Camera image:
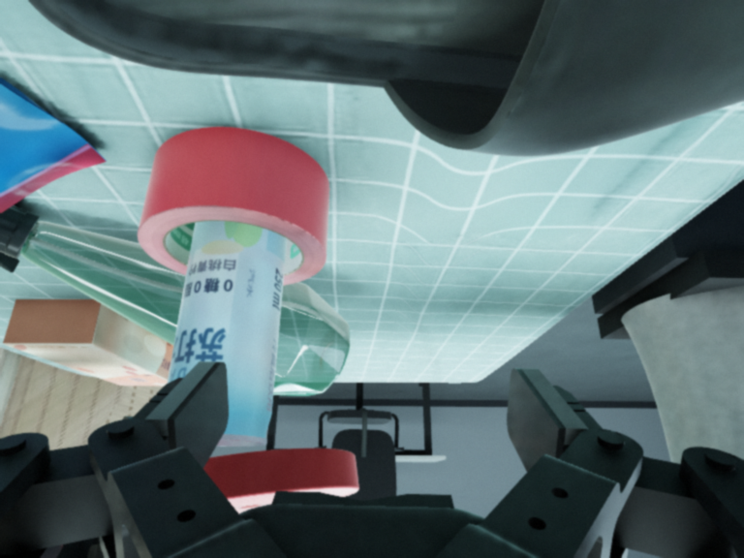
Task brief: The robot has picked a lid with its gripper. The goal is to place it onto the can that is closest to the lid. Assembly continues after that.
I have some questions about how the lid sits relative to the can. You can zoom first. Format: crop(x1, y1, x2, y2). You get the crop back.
crop(30, 178, 410, 558)
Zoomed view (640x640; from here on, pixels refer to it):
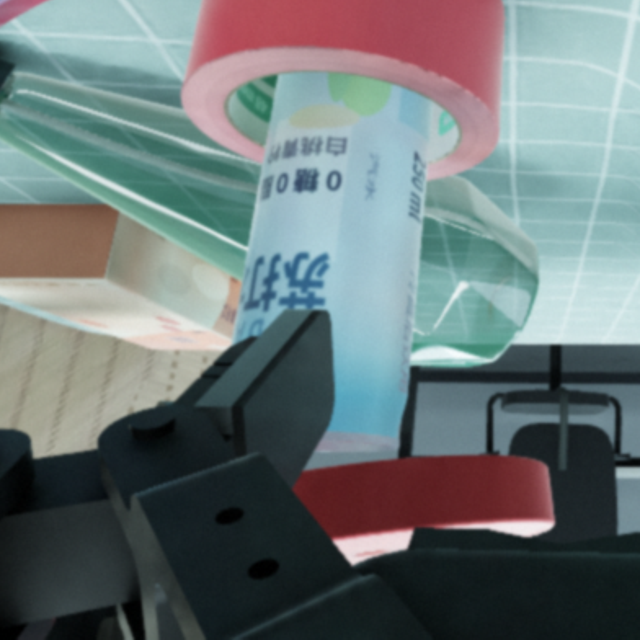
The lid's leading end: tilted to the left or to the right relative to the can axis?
Left
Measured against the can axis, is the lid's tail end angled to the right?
Yes
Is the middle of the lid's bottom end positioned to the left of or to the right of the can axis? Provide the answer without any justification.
Right
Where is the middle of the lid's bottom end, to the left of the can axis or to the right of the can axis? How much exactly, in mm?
Right, 17 mm
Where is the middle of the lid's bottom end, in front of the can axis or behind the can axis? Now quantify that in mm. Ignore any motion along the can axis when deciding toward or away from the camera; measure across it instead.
Hard to tell from this view: probably between 28 mm in front and 1 mm in front. I'd look again from closer, or from another side.
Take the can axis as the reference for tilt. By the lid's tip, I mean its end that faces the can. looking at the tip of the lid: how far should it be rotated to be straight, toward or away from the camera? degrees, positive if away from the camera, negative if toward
-7.5°
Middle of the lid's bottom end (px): [369, 493]
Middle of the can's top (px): [311, 446]
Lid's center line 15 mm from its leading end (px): [370, 554]
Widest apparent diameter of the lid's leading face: 382 px
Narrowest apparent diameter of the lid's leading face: 54 px
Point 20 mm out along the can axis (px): [301, 522]
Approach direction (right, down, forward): [0.01, -0.92, 0.39]
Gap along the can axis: 12 mm
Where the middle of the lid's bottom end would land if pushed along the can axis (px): [374, 444]
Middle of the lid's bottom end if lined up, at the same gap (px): [305, 493]
